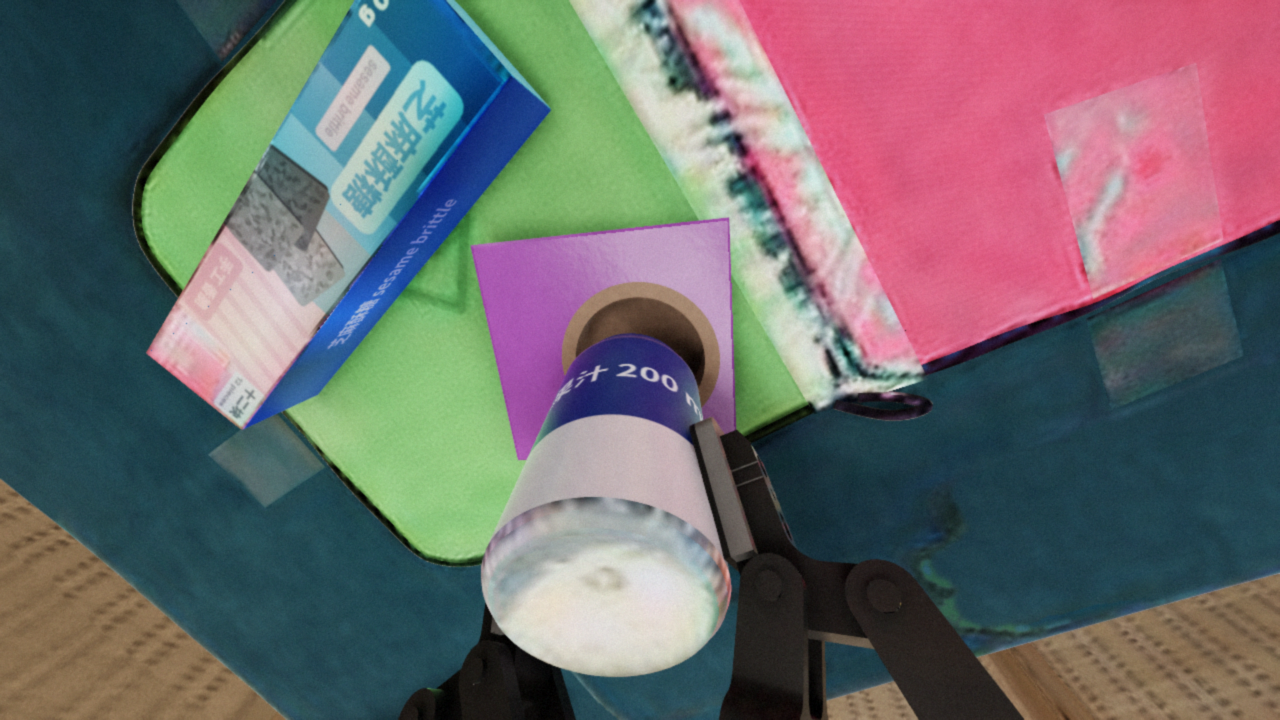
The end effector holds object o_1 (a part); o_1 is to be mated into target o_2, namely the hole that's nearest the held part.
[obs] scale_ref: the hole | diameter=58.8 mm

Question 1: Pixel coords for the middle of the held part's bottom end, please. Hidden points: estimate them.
(631, 385)

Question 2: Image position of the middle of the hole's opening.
(639, 362)

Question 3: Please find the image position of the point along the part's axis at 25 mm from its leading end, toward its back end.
(627, 417)

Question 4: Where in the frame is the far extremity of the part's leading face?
(616, 429)

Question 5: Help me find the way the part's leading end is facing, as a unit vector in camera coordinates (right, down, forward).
[0.05, -0.43, 0.90]

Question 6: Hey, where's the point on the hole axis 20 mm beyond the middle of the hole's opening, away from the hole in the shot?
(634, 377)

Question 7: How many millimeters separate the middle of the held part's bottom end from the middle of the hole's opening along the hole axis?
10.0 mm

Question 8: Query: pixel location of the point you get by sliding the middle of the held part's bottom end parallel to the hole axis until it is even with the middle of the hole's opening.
(634, 377)

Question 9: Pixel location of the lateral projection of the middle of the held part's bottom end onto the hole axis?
(636, 369)

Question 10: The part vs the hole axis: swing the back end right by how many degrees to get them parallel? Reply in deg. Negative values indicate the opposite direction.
-5

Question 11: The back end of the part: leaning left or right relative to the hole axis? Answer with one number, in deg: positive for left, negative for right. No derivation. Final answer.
-5

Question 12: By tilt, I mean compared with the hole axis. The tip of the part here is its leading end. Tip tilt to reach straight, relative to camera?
6° away from the camera.

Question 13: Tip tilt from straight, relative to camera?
6° toward the camera.

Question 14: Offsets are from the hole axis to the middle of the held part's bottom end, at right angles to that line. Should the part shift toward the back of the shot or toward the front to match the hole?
Toward the front

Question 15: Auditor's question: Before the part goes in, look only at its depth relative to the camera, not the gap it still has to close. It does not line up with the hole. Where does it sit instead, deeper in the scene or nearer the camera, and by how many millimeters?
Deeper in the scene, 7.9 mm
